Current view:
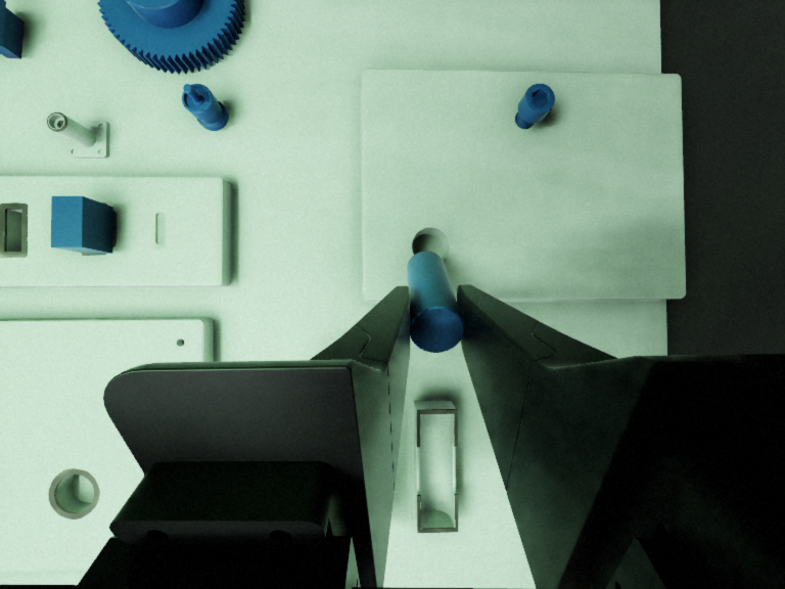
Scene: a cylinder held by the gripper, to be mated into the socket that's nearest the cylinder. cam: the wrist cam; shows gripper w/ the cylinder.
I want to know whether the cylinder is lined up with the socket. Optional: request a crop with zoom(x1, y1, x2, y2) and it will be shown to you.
zoom(270, 120, 510, 360)
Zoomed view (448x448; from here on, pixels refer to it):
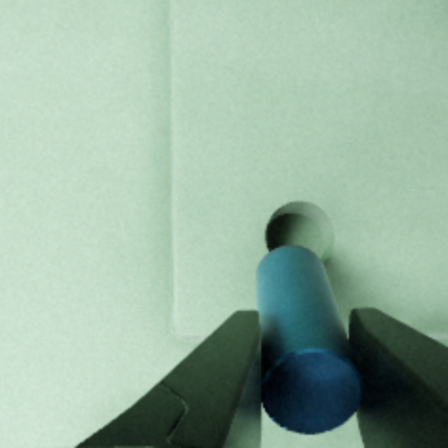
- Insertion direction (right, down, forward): [-0.03, 0.02, 1.00]
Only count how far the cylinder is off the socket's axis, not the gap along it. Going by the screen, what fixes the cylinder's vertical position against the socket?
Bring it higher
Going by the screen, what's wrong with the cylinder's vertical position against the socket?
It's low
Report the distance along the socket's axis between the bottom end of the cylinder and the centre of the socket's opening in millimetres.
Can't tell exactly when looking along the axis: about 3 to 19 mm. A side view would help.
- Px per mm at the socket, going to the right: 4.1
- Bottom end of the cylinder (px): (290, 277)
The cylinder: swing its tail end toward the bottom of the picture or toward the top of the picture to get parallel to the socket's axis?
Up
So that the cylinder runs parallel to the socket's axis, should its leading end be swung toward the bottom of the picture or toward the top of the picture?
Down
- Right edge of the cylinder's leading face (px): (325, 278)
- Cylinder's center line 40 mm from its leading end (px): (306, 363)
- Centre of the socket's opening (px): (300, 235)
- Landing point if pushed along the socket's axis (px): (285, 281)
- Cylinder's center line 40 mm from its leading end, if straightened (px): (323, 253)
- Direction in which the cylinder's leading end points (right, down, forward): [0.02, -0.44, 0.90]
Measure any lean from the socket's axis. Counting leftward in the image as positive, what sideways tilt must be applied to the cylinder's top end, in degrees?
-3°
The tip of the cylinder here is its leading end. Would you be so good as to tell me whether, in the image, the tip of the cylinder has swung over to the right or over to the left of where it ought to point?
It has swung 3° over to the right.
